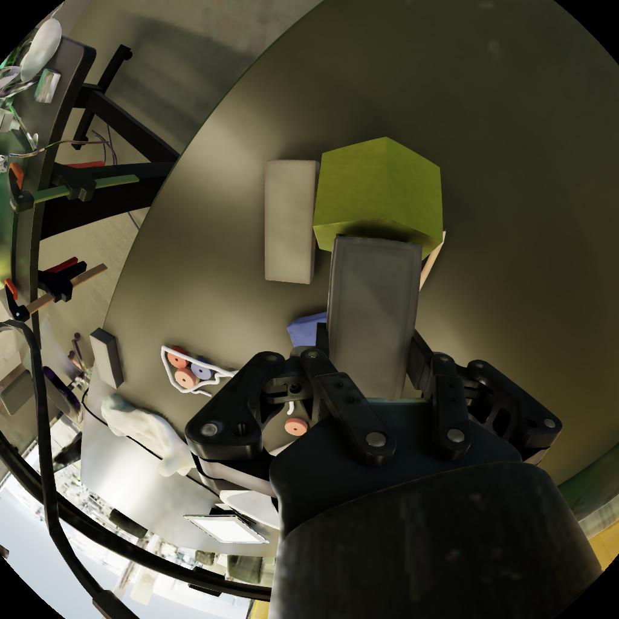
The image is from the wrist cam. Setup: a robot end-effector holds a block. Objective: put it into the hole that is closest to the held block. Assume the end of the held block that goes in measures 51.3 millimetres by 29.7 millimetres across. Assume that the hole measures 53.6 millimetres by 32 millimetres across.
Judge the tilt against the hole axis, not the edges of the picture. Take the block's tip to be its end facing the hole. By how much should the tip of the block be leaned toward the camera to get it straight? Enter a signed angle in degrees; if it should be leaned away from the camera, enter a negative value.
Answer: -13.6°
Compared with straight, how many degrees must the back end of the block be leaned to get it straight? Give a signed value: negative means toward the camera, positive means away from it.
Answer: -13.6°
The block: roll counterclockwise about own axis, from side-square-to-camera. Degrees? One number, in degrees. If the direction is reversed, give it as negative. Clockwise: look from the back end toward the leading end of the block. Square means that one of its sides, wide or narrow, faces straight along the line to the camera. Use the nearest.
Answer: -10.9
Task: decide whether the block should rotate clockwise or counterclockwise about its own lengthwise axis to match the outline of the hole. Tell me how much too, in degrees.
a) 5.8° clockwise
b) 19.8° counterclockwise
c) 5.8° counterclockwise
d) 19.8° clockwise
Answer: c
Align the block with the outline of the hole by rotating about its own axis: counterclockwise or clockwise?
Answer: counterclockwise
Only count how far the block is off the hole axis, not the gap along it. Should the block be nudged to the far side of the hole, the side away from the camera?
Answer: Yes
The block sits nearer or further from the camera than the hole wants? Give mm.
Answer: Nearer, 25.1 mm.
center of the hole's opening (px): (375, 245)
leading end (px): (375, 240)
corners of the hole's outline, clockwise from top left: (335, 233), (418, 243), (407, 256), (337, 247)
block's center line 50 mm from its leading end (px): (367, 323)
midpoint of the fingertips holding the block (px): (364, 338)
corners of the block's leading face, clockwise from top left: (335, 234), (423, 244), (407, 246), (332, 238)
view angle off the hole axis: 71.7°
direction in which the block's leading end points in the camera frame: [0.07, -0.98, -0.17]
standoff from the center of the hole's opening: 5.4 mm
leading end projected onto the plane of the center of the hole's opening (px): (376, 232)
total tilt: 13.6°
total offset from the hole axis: 25.1 mm
